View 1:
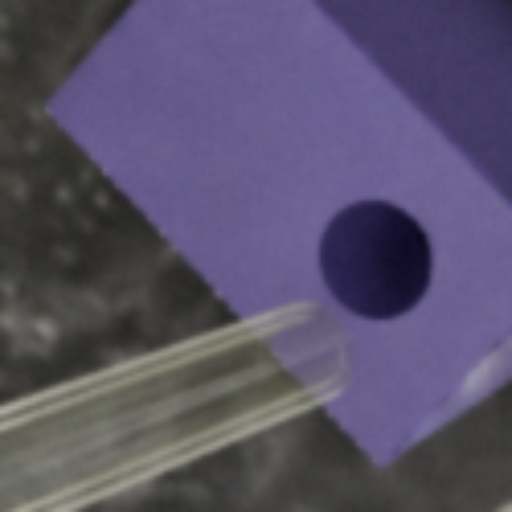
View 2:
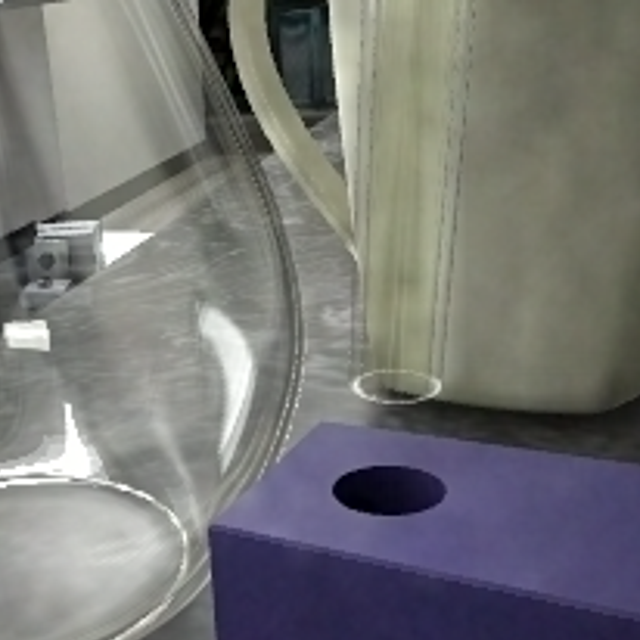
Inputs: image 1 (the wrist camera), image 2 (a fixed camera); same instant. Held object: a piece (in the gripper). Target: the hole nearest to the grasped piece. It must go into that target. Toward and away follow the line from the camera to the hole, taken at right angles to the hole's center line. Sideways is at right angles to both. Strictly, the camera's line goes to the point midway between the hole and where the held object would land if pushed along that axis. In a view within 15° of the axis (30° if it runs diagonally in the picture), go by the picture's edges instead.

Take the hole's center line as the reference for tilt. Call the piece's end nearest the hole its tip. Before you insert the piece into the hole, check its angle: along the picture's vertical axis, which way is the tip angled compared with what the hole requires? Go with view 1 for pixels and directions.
Down
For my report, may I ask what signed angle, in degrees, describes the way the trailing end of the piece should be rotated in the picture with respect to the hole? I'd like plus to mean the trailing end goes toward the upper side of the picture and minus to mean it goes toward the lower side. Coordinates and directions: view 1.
-3.2°
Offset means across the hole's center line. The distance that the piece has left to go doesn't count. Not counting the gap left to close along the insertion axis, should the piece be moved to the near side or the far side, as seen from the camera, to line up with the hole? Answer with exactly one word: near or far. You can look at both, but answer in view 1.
near
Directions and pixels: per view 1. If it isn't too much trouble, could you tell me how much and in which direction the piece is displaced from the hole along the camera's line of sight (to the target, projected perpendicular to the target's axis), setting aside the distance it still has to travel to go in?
7.3 mm away from the camera
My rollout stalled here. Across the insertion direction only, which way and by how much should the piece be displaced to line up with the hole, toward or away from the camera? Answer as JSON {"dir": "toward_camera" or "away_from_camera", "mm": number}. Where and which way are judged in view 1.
{"dir": "toward_camera", "mm": 7.3}
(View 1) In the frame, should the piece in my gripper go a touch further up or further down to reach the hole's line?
up
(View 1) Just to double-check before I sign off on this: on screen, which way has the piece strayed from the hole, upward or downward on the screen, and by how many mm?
Downward, 4.9 mm
